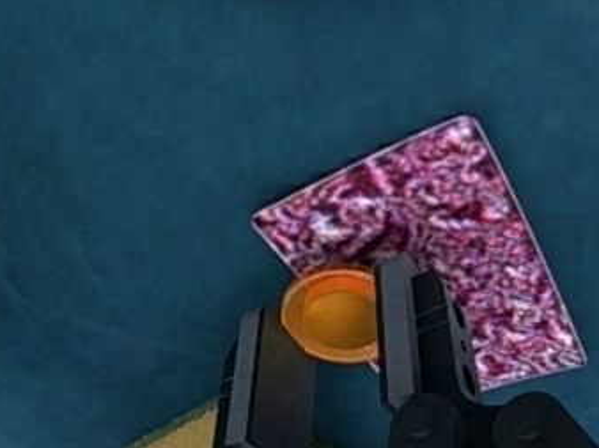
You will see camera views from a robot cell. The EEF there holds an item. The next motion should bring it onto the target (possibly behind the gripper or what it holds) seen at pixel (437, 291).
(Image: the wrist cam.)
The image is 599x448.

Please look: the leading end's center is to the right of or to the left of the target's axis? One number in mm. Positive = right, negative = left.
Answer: -22.2
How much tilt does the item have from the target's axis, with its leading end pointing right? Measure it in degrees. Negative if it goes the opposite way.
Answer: -1
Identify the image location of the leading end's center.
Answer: (346, 307)
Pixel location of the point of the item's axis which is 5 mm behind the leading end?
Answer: (344, 322)
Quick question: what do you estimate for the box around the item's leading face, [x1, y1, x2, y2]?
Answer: [284, 259, 408, 348]
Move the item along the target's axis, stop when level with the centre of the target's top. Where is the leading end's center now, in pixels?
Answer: (349, 272)
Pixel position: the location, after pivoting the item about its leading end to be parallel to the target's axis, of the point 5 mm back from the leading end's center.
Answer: (344, 322)
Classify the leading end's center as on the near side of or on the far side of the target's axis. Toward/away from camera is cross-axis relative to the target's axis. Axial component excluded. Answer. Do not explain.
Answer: Near side
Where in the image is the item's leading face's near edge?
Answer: (343, 259)
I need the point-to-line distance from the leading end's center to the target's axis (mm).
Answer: 23.0 mm
